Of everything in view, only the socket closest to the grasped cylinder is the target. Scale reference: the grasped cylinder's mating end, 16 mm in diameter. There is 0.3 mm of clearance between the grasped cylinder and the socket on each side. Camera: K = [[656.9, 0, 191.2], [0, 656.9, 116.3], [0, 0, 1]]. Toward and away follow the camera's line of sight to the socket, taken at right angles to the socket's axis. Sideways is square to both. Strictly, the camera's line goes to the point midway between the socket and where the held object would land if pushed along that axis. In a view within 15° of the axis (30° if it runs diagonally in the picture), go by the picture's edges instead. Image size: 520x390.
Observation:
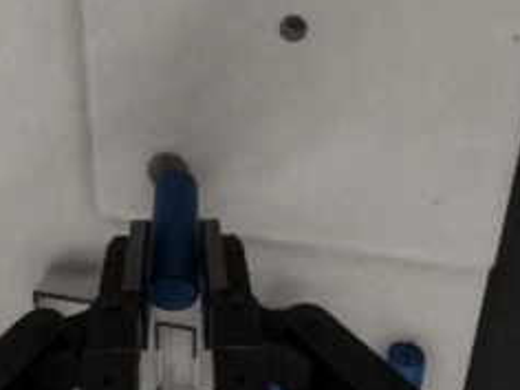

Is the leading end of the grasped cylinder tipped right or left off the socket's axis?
left
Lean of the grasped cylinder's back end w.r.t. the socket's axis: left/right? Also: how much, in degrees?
17.9° right
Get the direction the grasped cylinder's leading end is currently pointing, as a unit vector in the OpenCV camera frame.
[0.00, -0.57, 0.82]
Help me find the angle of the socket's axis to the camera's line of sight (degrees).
32.4
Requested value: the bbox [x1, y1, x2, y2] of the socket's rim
[147, 152, 189, 192]
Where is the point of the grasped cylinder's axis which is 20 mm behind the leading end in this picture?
x=175, y=225
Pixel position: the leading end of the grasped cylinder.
x=176, y=186
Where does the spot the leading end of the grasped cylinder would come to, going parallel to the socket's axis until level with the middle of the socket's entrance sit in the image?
x=182, y=174
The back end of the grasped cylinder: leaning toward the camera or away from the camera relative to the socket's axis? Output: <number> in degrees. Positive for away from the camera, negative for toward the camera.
3.9
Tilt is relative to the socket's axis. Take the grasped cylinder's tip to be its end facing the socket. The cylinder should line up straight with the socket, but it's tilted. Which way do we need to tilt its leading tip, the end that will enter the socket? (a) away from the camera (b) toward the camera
a
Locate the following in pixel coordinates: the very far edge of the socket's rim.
x=159, y=188
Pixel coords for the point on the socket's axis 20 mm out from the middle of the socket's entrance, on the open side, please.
x=152, y=198
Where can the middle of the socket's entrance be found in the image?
x=168, y=172
